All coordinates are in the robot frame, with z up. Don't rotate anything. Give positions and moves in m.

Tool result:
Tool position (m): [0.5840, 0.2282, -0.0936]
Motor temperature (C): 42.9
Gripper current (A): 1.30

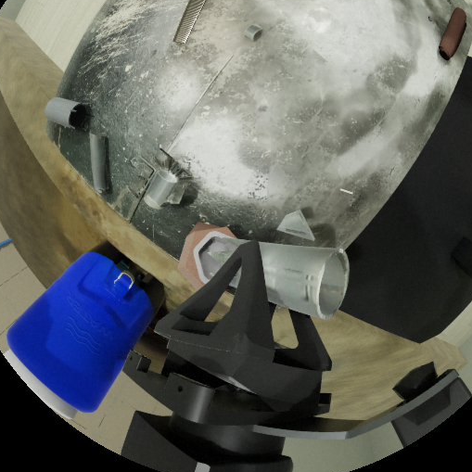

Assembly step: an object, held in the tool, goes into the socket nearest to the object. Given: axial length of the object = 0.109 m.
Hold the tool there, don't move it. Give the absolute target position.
[0.5840, 0.2282, -0.0936]
